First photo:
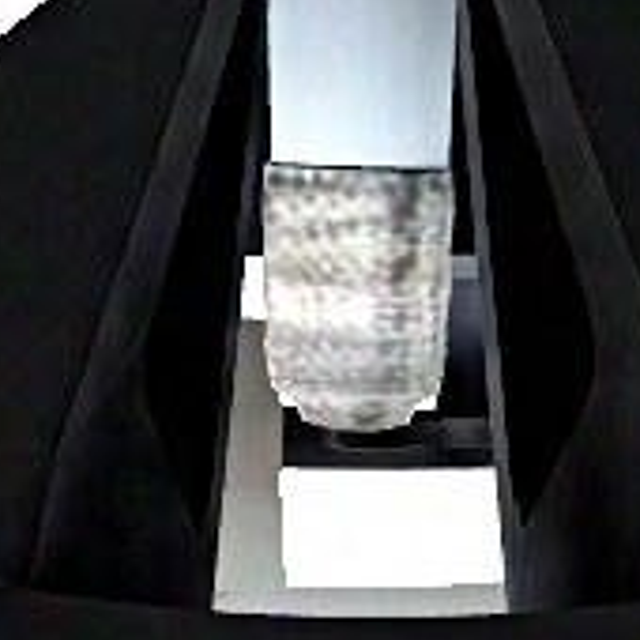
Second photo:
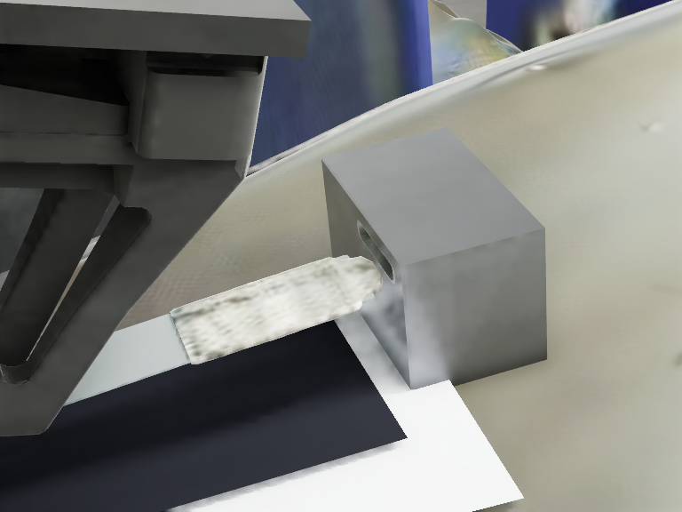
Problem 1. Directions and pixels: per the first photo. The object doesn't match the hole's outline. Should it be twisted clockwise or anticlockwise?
anticlockwise
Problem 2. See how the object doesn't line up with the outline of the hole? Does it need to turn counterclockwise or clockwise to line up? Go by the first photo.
counterclockwise
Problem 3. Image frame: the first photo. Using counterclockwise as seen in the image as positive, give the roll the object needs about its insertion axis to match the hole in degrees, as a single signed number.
3.3
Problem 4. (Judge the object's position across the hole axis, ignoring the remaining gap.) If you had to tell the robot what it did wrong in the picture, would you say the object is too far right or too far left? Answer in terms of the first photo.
I'd say it's too far left.
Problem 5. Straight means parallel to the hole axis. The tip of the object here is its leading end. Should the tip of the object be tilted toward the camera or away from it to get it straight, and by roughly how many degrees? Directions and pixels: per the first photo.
Away from the camera, 4.2°
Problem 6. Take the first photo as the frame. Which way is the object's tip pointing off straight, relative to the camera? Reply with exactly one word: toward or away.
toward
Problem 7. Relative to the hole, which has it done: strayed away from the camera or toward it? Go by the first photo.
toward
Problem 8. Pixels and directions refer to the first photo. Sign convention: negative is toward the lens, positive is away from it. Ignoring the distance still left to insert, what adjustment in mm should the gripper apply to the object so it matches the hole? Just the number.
1
